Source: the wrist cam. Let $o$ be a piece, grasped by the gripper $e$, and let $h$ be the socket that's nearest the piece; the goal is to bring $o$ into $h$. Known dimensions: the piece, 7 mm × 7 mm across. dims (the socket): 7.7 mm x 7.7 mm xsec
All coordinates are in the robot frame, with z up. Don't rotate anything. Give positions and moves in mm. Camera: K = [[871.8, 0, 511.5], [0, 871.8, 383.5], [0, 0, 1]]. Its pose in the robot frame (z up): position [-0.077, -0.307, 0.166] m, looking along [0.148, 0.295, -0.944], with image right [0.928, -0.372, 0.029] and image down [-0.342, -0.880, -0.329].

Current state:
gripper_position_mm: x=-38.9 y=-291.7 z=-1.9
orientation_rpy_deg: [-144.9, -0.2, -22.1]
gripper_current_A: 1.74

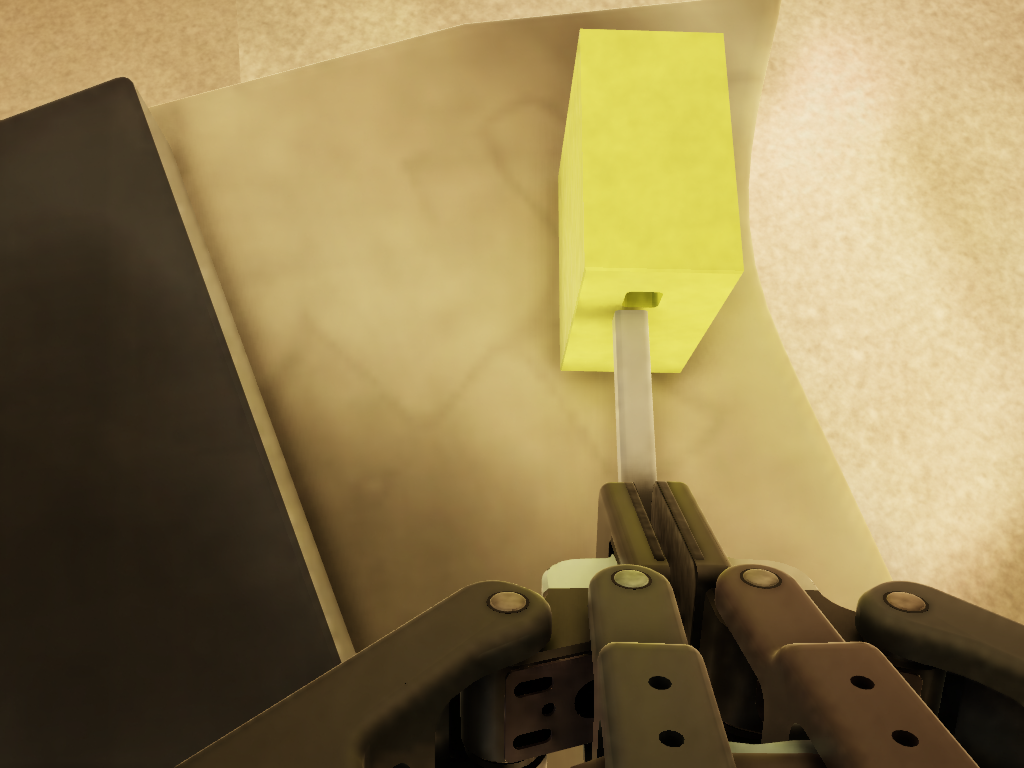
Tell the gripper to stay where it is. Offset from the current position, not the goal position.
x=0.0 y=0.0 z=0.0

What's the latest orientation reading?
[-144.9, -0.2, -22.1]
